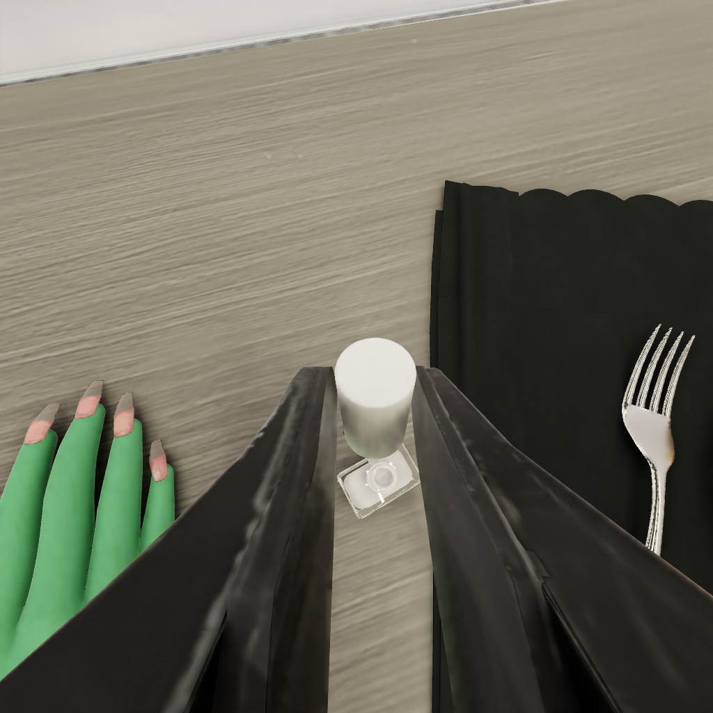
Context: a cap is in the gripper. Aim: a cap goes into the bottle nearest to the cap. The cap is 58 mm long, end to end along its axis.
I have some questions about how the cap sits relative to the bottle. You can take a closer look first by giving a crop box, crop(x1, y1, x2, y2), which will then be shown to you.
crop(320, 410, 420, 510)
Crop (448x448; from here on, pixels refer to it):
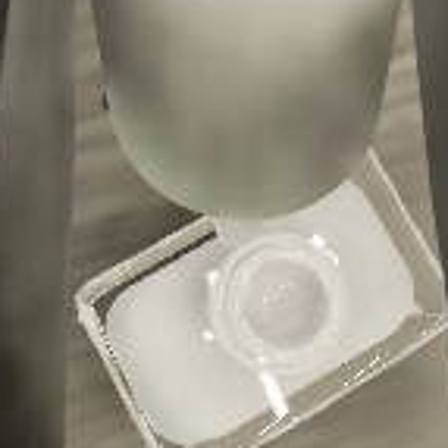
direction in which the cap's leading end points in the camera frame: [0.04, 0.55, 0.84]
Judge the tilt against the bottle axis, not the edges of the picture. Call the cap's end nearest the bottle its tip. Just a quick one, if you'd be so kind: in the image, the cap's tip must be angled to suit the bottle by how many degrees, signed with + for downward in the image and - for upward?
-14°
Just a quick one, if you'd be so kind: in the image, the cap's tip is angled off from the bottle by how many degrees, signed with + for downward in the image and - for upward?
+14°
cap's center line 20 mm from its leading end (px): (243, 131)
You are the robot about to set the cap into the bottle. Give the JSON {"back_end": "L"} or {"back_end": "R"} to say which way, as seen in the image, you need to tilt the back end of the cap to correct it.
{"back_end": "R"}
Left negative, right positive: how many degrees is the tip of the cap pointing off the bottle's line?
4°
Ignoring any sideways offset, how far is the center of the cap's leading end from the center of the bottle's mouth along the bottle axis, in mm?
Can't tell exactly when looking along the axis: probably 18 to 34 mm. A look from the side would help.
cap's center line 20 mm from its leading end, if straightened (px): (270, 213)
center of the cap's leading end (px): (242, 232)
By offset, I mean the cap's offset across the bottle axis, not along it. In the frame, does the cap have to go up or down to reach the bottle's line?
It has to go down in the frame.
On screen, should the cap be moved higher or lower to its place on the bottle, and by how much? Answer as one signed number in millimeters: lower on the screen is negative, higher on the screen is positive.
-4.3 mm
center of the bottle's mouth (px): (285, 303)
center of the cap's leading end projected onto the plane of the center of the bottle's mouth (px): (216, 250)
